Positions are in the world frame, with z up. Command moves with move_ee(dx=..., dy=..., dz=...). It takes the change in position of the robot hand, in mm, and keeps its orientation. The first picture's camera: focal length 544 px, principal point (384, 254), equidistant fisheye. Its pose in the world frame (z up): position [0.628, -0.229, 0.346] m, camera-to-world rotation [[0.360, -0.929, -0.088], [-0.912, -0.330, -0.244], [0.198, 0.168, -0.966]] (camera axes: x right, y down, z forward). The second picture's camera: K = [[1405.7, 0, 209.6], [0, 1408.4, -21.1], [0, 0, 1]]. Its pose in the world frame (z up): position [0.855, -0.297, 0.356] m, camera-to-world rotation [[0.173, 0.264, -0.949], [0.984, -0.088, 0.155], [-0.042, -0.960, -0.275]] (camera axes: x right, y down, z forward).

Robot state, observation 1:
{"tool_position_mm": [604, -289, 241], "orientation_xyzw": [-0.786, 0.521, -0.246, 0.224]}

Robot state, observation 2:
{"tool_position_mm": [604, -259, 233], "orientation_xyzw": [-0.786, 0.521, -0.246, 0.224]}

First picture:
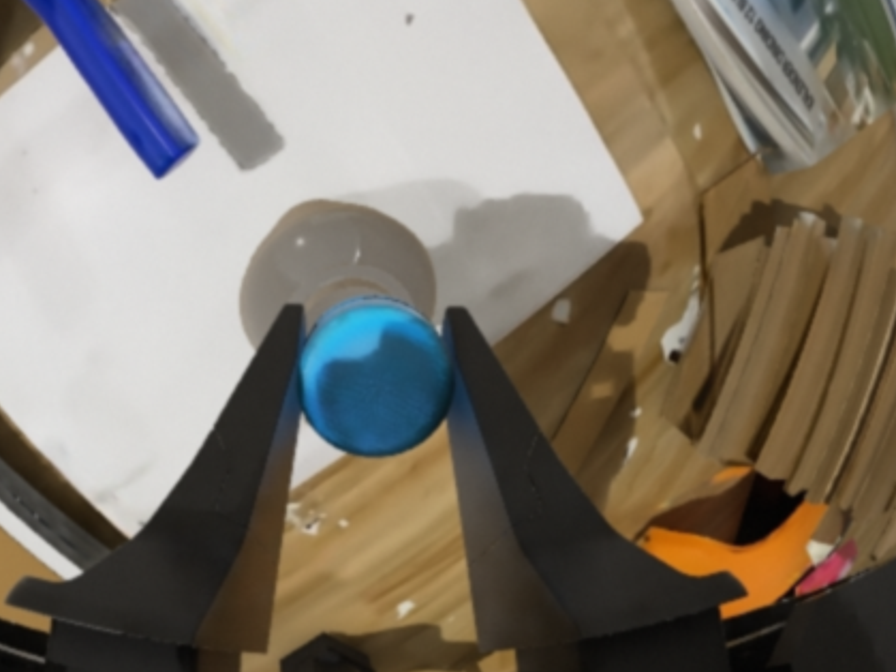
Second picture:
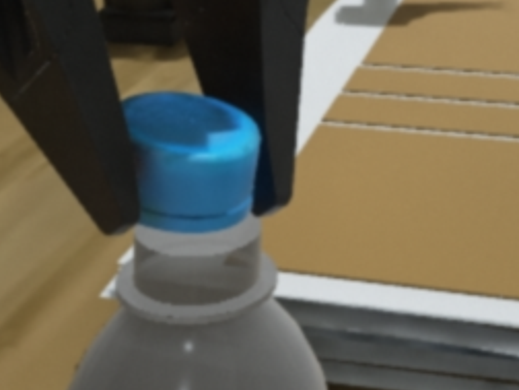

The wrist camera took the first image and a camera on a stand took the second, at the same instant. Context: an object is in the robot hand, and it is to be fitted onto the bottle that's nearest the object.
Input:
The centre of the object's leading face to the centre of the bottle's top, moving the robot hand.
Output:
move_ee(dx=2, dy=4, dz=-7)
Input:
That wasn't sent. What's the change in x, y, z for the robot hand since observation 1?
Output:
[0, 30, -8]
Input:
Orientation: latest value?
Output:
[-0.786, 0.521, -0.246, 0.224]
